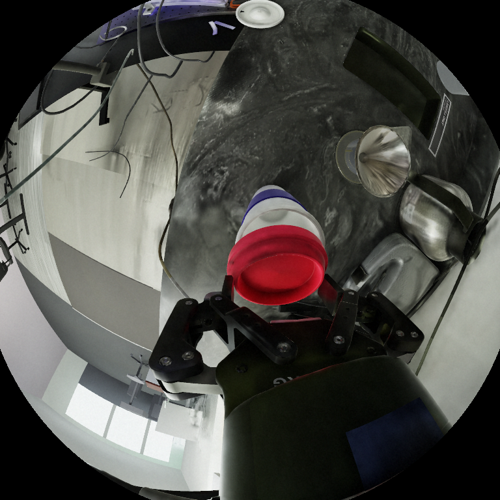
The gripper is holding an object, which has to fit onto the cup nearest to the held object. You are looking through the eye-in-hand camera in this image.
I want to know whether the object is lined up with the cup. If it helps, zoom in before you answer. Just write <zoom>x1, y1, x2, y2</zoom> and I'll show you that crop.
<zoom>210, 160, 410, 360</zoom>
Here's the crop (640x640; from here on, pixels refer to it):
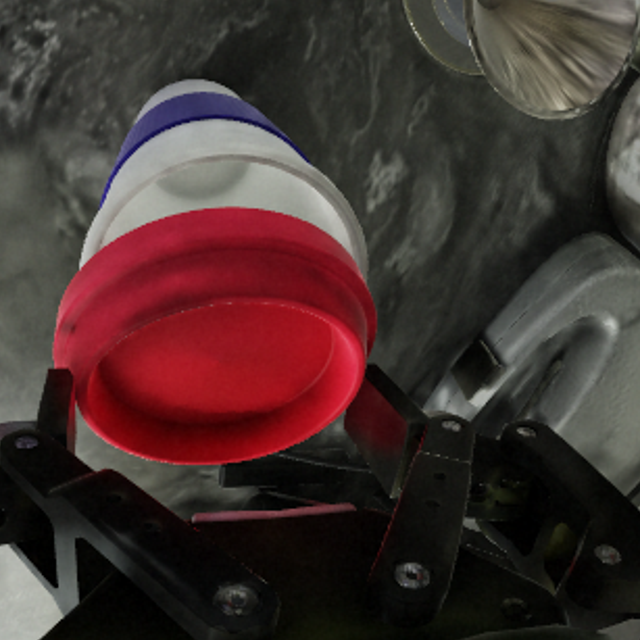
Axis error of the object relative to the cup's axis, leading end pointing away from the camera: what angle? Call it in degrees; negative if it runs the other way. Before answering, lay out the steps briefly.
Leading end at (214,331)
20 mm back along its center line: (222,387)
If it were straight, that would be at (219,374)
The difference has a component of 15.0 px away from the camera
At about 2.89 px/mm, that's 15.0 / 2.89 = 5.2 mm
Its tail end leans asin(5.2 / 20) = 15° that way, so its leading end points toward the camera
Answer: -15
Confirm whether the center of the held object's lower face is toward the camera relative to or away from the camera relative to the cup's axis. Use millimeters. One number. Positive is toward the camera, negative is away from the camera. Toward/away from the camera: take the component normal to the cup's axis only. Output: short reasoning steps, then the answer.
Leading end at (214,331), cup at (226,290)
Gap along the axis ≈ 12.6 mm
Pushed straight on, it lands at (210,307)
Its miss has a component of 14.2 px away from the camera
Scale that way ≈ 2.79 px/mm
Offset = 14.2 / 2.79 = 5.1 mm
Answer: -5.1
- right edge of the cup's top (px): (369,266)
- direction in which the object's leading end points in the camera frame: [-0.02, -0.71, 0.71]
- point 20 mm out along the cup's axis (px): (234,328)
